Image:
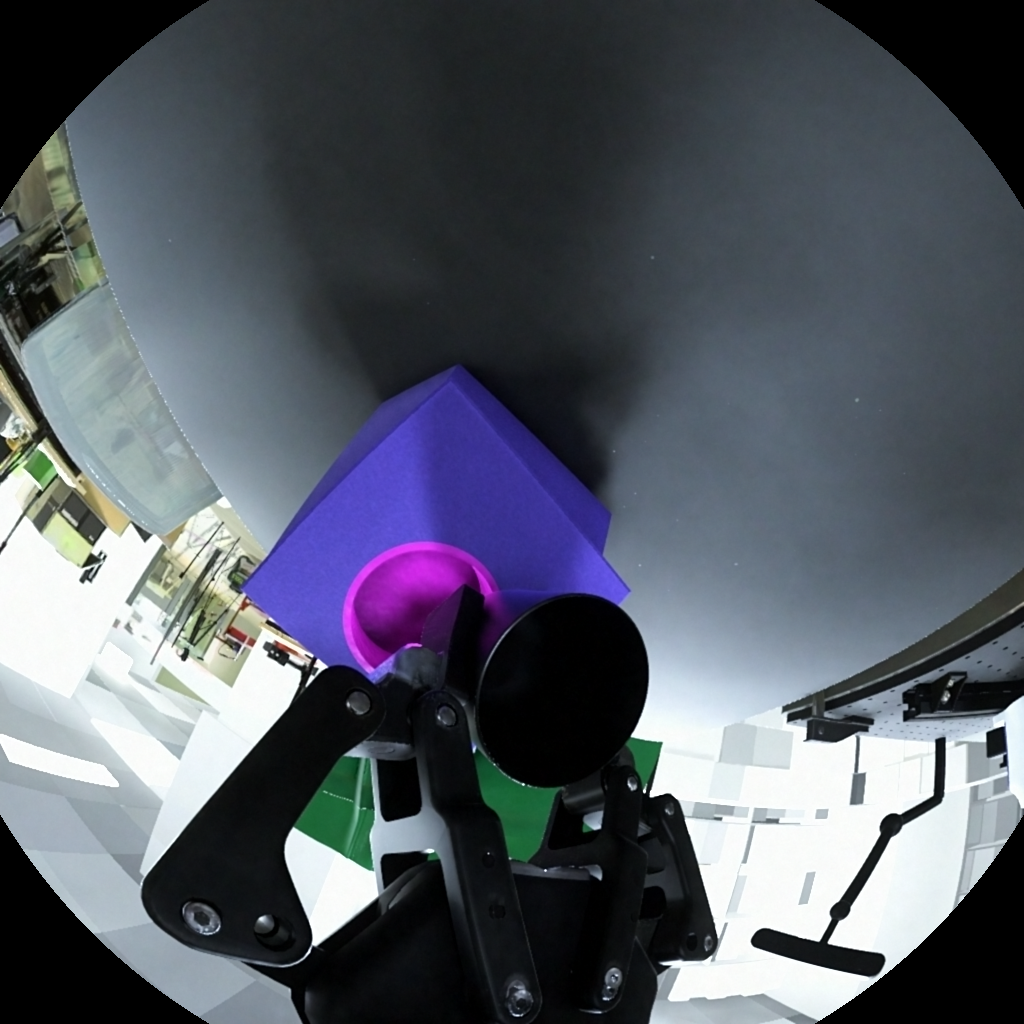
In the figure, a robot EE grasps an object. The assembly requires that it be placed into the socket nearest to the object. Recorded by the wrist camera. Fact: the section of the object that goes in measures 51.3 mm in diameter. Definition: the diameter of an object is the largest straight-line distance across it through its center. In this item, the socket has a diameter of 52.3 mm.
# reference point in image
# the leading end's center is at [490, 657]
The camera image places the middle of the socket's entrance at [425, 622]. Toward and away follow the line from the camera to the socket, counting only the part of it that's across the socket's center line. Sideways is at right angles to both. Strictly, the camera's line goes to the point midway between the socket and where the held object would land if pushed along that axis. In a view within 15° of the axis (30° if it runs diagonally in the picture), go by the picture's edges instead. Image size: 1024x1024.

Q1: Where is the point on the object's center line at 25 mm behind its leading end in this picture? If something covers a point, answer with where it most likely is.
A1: [522, 672]
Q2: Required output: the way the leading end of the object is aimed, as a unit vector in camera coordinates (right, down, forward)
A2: [-0.43, 0.13, 0.89]
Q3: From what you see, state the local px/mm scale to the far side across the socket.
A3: 2.6
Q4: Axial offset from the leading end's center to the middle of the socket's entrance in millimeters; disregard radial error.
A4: 5.9 mm
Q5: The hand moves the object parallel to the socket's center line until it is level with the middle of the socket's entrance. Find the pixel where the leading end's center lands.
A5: [486, 650]
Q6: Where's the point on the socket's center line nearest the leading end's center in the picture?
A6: [427, 628]
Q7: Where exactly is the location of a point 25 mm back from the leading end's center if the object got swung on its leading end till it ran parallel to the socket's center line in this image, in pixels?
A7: [513, 693]
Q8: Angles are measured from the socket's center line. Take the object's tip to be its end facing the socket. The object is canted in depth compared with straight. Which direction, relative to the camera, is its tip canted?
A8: Away from the camera
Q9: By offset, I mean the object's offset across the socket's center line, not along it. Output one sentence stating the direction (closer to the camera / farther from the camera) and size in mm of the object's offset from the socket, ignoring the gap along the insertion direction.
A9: The object is 21.0 mm farther from the camera.
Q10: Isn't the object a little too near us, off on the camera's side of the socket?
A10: No
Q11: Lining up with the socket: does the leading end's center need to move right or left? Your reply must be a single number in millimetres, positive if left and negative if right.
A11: +15.6
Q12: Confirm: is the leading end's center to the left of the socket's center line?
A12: No
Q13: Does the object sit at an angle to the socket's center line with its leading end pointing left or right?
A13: Left
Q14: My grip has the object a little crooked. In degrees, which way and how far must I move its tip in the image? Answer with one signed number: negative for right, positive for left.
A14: -12°
